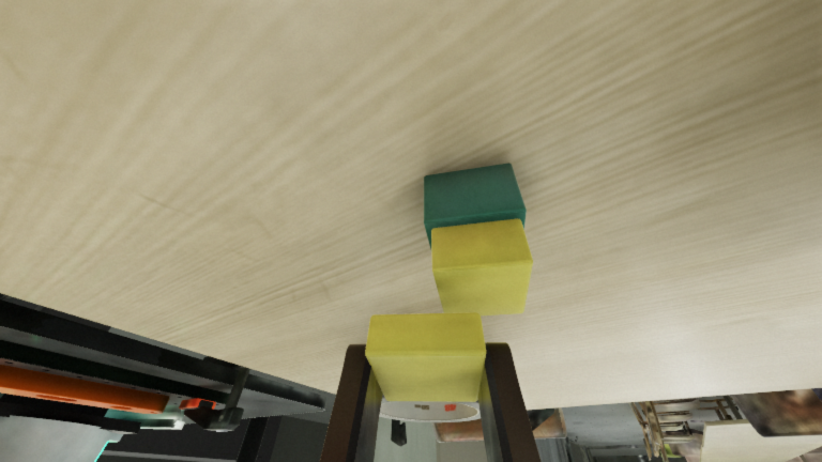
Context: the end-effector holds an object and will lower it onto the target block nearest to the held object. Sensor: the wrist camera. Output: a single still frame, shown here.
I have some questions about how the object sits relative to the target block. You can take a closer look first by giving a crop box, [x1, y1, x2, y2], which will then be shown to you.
[220, 120, 560, 460]
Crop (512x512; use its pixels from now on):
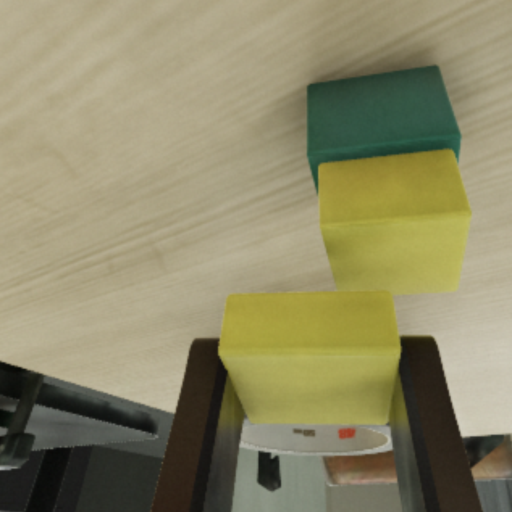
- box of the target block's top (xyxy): [318, 214, 474, 300]
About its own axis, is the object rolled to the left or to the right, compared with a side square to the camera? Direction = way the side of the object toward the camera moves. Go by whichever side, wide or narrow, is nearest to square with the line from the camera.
left
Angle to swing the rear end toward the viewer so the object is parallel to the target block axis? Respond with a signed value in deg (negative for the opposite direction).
-6
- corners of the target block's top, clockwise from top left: (318, 227), (474, 214), (459, 293), (338, 300)
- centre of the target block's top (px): (396, 264)
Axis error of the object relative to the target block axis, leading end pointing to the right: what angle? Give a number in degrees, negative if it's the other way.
-1
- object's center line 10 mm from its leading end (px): (313, 388)
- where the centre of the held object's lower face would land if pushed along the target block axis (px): (312, 265)
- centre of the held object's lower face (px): (313, 334)
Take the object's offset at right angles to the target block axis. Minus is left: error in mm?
-17.5 mm
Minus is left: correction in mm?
17.5 mm
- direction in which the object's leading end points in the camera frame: [0.03, -0.68, 0.73]
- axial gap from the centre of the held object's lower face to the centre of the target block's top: 14.7 mm
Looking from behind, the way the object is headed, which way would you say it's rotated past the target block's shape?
Clockwise.
